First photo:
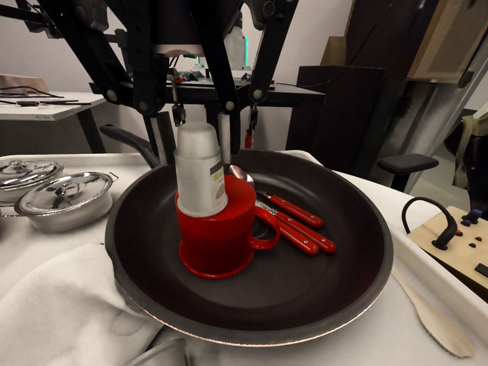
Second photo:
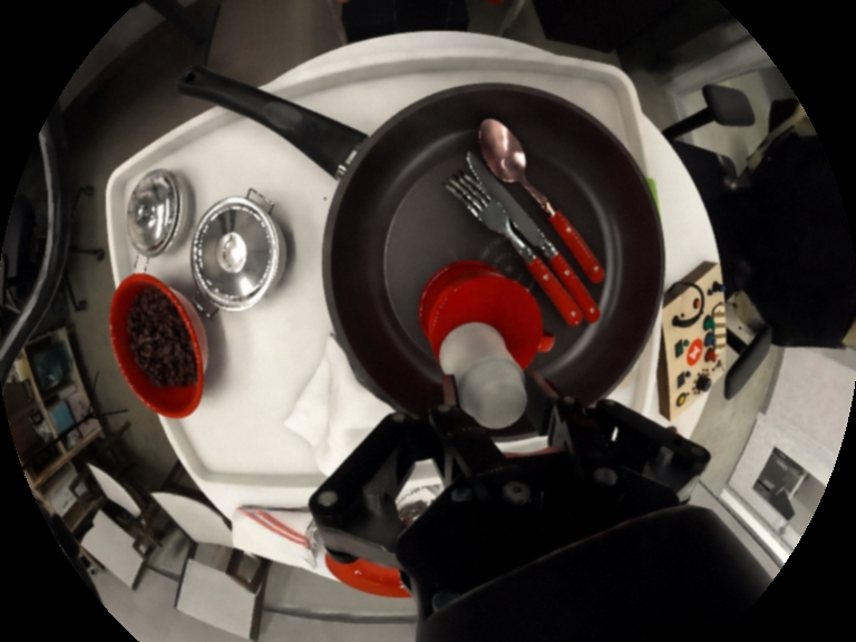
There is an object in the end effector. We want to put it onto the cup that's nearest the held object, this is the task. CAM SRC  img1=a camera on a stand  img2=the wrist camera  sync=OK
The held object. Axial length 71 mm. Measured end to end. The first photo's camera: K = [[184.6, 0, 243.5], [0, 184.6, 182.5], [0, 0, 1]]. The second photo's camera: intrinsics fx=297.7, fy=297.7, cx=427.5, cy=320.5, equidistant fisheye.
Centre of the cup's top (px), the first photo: (216, 193)
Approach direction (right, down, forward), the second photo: [-0.06, -0.25, 0.97]
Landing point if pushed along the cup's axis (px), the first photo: (203, 201)
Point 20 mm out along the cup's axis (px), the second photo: (498, 344)
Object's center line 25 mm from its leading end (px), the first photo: (201, 178)

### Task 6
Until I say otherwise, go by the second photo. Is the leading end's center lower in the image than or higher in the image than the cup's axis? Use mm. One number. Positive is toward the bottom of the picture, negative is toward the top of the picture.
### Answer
14.1
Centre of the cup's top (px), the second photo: (489, 334)
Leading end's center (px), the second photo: (472, 354)
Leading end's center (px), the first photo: (203, 200)
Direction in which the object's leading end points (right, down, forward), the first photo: [-0.04, 0.85, 0.53]
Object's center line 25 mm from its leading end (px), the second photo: (481, 369)
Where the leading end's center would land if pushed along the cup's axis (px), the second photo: (472, 354)

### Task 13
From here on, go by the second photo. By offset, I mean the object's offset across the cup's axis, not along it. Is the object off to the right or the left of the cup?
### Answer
It's off to the left.

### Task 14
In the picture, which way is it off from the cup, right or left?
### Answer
left
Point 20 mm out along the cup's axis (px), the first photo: (216, 176)

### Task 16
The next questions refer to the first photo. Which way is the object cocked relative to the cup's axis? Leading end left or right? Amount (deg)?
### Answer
0 degrees
